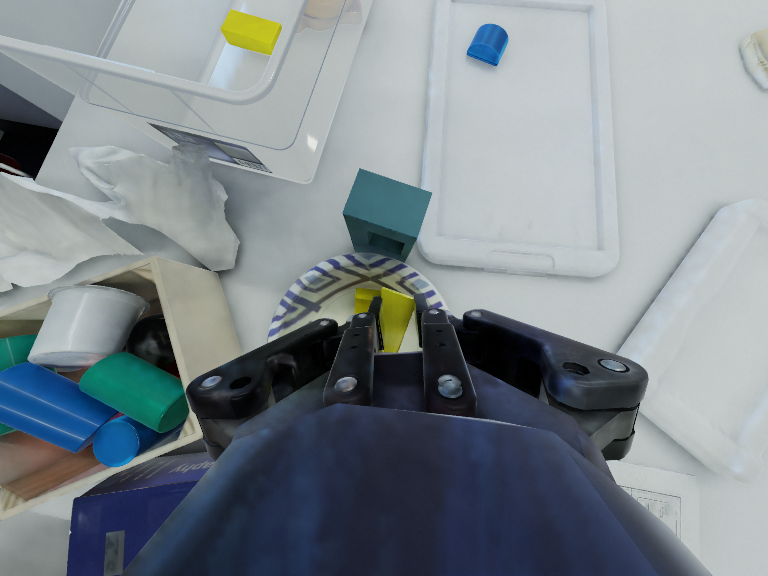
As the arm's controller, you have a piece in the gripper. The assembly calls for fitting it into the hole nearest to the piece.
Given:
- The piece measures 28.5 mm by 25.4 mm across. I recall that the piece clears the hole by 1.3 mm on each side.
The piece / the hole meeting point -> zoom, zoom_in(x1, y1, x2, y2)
zoom_in(320, 200, 480, 360)
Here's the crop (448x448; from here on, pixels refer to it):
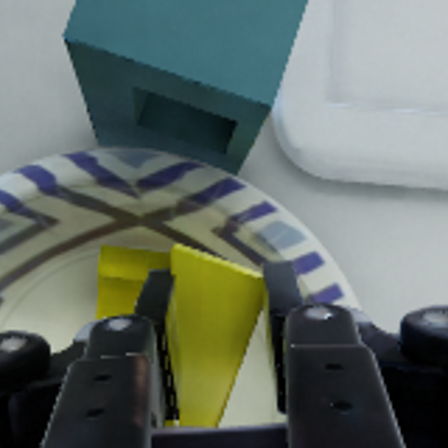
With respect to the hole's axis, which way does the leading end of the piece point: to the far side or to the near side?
near side
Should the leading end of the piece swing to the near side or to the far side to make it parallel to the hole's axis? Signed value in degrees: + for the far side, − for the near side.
10
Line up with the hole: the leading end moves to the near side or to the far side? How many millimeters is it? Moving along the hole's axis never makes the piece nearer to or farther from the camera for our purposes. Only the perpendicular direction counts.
Can't tell exactly from this view: somewhere between 2.0 mm to the near side and 8.0 mm to the far side. I'd look again from closer, or from another side.
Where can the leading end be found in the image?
(219, 260)
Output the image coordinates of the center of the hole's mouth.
(182, 123)
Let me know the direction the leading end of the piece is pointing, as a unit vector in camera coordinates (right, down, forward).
[0.34, -0.94, -0.04]
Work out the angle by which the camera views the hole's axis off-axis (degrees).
72°
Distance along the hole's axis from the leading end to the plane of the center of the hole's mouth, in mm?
33.3 mm
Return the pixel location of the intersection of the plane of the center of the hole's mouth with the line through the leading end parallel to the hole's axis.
(259, 142)
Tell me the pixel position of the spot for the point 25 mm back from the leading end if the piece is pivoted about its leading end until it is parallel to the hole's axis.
(189, 353)
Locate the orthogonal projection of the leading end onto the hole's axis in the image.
(142, 236)
